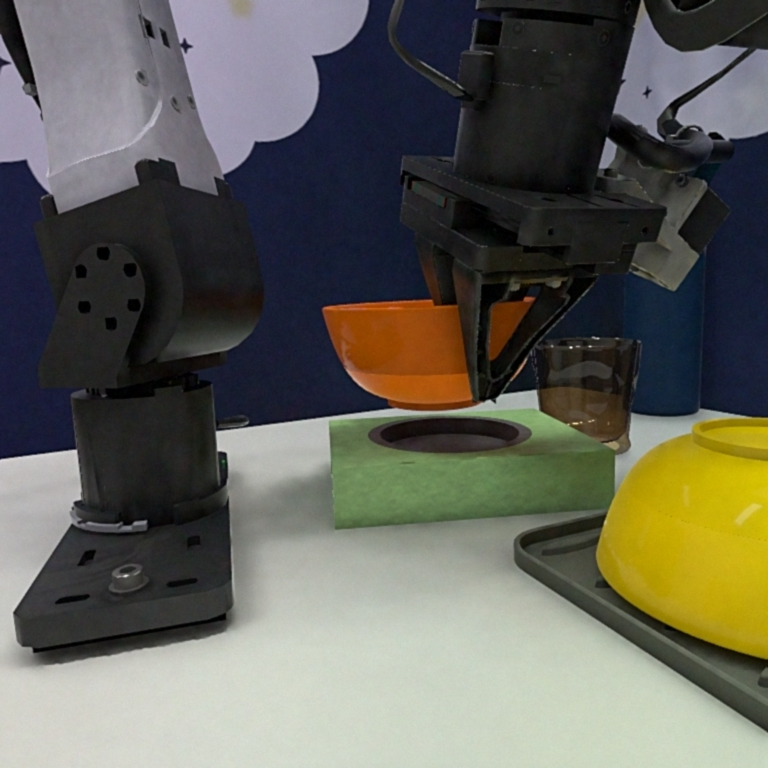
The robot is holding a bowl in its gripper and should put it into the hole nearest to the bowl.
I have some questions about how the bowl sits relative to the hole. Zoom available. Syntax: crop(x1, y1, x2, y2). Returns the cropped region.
crop(270, 260, 610, 600)
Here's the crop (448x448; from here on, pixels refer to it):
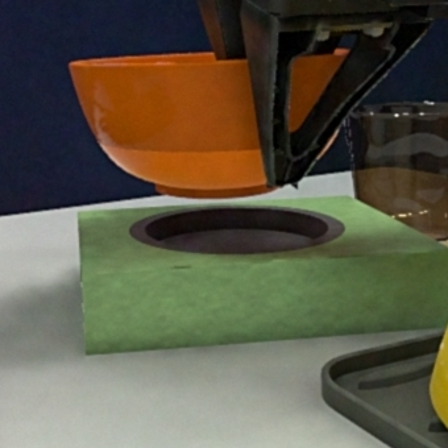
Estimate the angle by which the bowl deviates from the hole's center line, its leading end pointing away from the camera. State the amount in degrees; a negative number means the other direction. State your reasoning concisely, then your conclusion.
If it were straight, the bowl would be seen about 80° from end-on
It's seen about 79° from end-on
Its back end leans 80 - 79 = 1° toward the camera, so its leading end points away from the camera
Answer: 1
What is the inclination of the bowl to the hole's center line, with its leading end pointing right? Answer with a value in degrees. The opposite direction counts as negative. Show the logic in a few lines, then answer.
Leading end at (217, 186)
50 mm back along its center line: (213, 67)
If it were straight, that would be at (214, 66)
The difference has a component of 0.6 px left
At about 2.44 px/mm, that's 0.6 / 2.44 = 0.2 mm
Its back end leans asin(0.2 / 50) = 0° that way
Answer: 0
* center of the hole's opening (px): (235, 226)
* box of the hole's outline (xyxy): [145, 207, 328, 250]
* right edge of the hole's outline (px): (327, 224)
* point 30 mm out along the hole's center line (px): (233, 161)
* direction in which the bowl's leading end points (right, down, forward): [0.04, 0.99, 0.16]
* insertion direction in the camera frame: [0.04, 0.99, 0.15]
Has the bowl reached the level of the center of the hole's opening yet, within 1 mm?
no
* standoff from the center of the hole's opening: 23.2 mm
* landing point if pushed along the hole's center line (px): (218, 239)
